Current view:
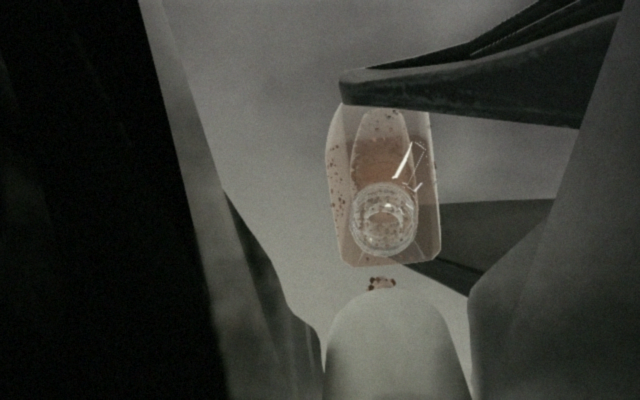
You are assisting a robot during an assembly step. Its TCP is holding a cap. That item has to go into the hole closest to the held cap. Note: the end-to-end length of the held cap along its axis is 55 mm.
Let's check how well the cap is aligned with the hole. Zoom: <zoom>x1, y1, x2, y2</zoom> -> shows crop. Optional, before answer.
<zoom>290, 130, 560, 400</zoom>
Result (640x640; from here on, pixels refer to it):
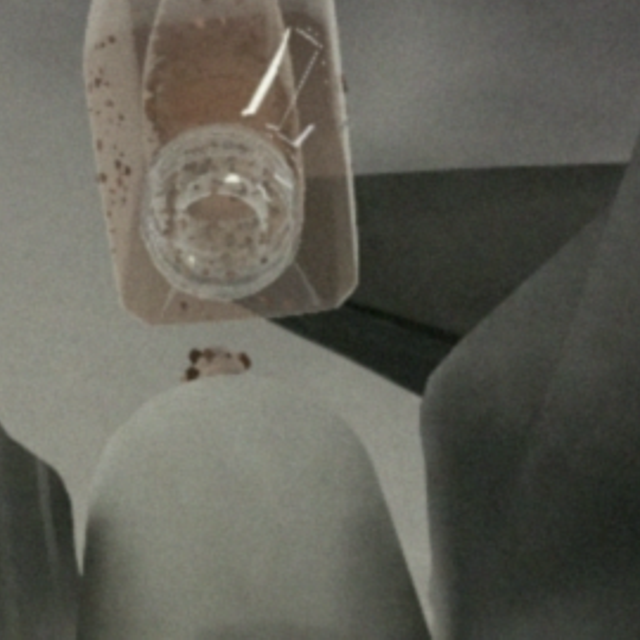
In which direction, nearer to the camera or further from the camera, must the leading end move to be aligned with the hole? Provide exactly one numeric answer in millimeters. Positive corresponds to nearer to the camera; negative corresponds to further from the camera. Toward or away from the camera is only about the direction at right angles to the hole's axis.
1.7
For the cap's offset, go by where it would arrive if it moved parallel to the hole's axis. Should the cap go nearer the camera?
Yes
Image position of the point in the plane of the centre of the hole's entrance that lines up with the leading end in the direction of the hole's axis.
(225, 258)
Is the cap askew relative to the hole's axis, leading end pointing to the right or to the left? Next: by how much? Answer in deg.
3 deg left
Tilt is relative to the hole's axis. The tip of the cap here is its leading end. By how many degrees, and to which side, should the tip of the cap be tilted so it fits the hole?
3° to the right
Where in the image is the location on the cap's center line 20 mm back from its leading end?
(229, 484)
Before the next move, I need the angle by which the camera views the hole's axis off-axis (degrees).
24
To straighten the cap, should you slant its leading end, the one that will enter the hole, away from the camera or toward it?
toward
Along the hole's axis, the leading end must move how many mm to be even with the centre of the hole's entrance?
17.7 mm
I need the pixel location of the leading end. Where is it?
(216, 372)
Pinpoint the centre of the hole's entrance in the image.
(219, 236)
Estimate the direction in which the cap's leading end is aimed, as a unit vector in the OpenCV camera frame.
[0.04, -0.19, 0.98]
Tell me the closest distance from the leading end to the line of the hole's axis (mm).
1.8
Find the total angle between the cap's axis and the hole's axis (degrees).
11
